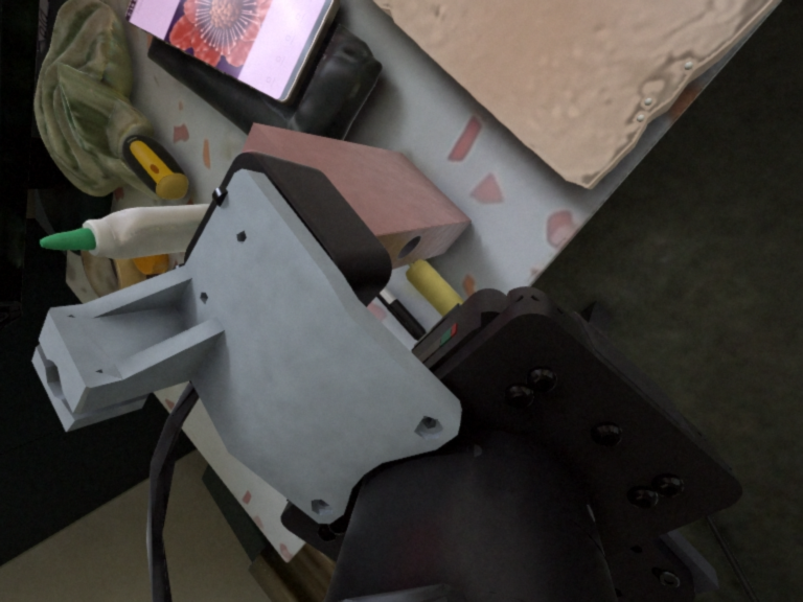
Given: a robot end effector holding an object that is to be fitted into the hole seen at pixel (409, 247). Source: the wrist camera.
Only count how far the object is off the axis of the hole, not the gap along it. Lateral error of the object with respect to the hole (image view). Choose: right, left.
Left
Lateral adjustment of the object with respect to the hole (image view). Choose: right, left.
Right
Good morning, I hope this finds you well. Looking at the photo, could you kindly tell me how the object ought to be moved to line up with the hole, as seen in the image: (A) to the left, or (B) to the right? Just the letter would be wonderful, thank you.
B
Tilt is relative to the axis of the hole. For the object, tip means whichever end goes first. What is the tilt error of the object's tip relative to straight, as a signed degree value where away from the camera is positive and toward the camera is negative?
-4.6°
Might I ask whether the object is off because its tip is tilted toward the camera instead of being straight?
Yes
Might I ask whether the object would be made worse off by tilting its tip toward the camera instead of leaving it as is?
Yes
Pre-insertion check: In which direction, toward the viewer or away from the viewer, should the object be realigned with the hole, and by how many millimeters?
Toward the viewer, 11.4 mm
